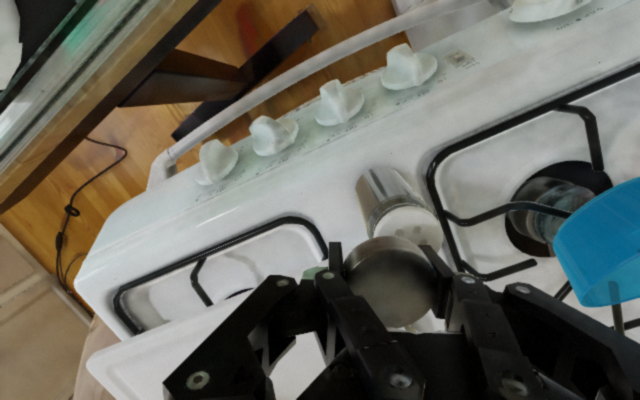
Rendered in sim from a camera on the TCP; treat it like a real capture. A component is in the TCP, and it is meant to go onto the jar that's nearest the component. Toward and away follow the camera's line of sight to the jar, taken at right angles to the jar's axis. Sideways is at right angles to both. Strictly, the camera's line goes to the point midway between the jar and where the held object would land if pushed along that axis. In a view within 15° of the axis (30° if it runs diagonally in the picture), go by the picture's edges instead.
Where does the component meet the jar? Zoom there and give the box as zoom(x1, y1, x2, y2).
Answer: zoom(260, 90, 490, 320)
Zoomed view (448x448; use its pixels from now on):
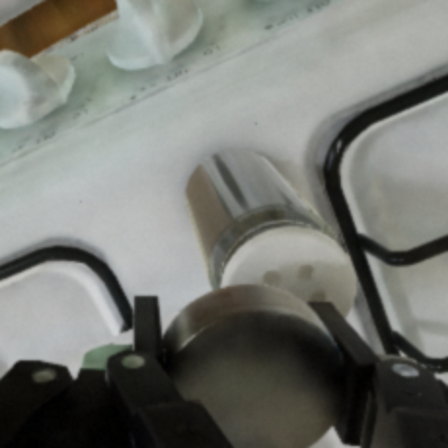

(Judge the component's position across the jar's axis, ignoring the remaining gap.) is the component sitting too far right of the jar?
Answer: no

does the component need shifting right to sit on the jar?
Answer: yes

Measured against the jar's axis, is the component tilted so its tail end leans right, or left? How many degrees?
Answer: right, 1°
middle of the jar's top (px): (290, 295)
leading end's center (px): (242, 359)
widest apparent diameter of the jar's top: 136 px
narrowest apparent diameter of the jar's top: 115 px
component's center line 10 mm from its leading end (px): (250, 383)
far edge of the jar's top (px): (312, 347)
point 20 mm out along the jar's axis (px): (311, 332)
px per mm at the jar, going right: 3.5
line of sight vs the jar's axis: 32°
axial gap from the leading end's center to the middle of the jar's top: 0.025 m
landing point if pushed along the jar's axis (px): (226, 310)
